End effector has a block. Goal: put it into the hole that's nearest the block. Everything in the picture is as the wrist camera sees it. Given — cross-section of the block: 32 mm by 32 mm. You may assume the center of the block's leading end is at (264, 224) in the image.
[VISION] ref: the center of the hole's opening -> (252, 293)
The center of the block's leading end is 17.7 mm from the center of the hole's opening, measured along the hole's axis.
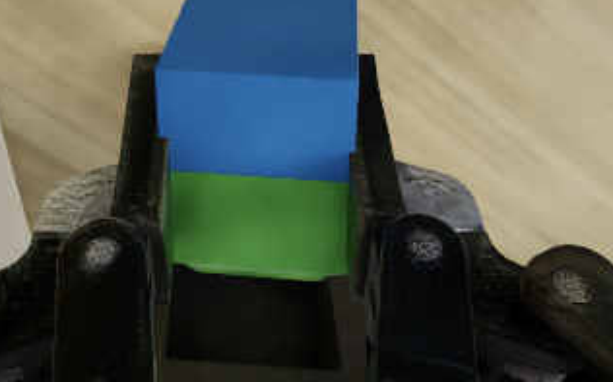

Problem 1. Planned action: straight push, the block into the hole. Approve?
Not yet. Swing the block's rear end 8° right, pivoting on its leading end. Twist it 8° counterclockwise, as seen from its rear end. Then push it straight in.
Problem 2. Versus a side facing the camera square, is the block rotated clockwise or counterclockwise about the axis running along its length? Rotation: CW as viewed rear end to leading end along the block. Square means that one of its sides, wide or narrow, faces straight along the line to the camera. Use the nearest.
Clockwise
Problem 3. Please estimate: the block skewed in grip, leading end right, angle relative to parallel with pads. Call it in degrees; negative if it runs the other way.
1
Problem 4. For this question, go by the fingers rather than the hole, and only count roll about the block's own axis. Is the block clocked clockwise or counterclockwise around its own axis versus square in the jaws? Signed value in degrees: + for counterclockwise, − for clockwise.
-7
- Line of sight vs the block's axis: 48°
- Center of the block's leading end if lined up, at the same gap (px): (265, 223)
